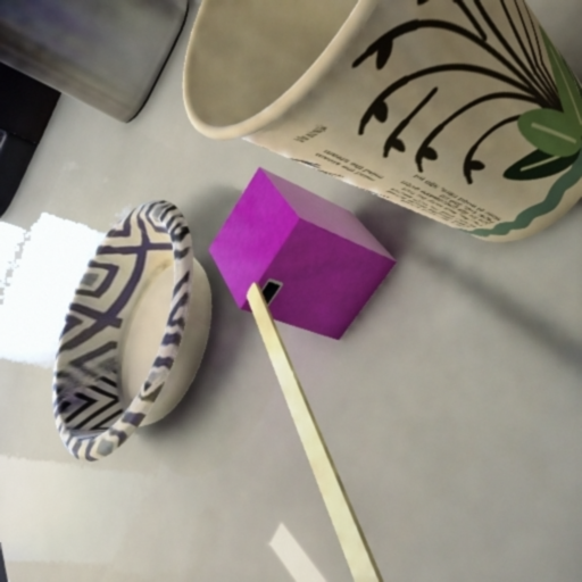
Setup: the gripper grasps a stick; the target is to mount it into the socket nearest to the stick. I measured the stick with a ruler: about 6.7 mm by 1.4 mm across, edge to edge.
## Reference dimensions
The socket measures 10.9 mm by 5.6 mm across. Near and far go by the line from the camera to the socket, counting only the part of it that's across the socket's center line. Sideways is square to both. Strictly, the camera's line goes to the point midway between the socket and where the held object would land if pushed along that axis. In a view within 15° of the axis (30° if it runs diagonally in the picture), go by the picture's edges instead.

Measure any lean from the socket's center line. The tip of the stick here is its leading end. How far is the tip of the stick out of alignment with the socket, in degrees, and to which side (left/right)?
4 degrees, right

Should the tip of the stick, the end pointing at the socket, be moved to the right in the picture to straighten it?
No

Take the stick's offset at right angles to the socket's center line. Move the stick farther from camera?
Yes

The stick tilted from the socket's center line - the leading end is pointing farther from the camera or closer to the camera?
farther

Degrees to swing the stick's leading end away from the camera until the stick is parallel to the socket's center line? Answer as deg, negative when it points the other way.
-7
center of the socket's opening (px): (267, 294)
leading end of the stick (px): (251, 288)
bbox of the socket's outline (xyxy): [253, 281, 280, 307]
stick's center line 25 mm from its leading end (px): (266, 326)
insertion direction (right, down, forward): [-0.36, -0.56, 0.74]
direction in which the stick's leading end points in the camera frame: [-0.25, -0.51, 0.82]
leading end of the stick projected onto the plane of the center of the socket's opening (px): (249, 283)
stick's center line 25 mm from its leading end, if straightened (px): (275, 330)
